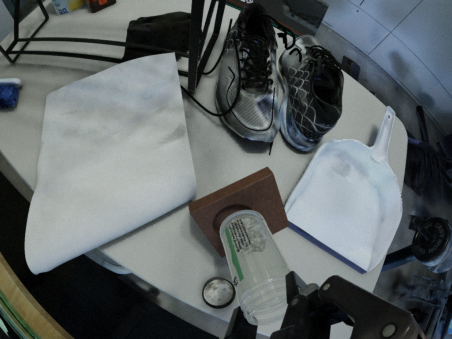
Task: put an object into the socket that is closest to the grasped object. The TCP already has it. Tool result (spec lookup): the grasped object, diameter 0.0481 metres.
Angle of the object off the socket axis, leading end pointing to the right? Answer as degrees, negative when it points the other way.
1
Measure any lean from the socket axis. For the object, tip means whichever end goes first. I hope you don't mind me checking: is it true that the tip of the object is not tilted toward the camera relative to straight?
Yes
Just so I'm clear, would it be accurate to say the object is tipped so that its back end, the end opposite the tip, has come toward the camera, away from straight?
Yes
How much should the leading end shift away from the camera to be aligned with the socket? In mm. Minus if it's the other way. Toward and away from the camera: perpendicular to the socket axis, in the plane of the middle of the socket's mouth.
7.8
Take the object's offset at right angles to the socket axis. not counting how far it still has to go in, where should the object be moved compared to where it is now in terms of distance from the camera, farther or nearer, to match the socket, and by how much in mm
farther, 7.8 mm
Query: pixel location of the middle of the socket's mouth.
[234, 222]
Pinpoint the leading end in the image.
[242, 227]
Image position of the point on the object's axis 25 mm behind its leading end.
[248, 244]
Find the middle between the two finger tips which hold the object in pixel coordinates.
[271, 297]
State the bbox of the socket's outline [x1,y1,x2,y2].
[212, 204, 254, 237]
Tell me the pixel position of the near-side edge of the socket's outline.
[227, 206]
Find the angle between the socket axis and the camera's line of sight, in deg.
43
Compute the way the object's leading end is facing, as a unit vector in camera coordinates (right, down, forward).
[-0.19, -0.42, 0.89]
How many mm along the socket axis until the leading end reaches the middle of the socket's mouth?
21.3 mm
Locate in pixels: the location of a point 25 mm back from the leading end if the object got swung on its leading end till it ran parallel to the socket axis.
[249, 244]
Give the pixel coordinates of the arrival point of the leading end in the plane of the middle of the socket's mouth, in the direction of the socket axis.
[237, 215]
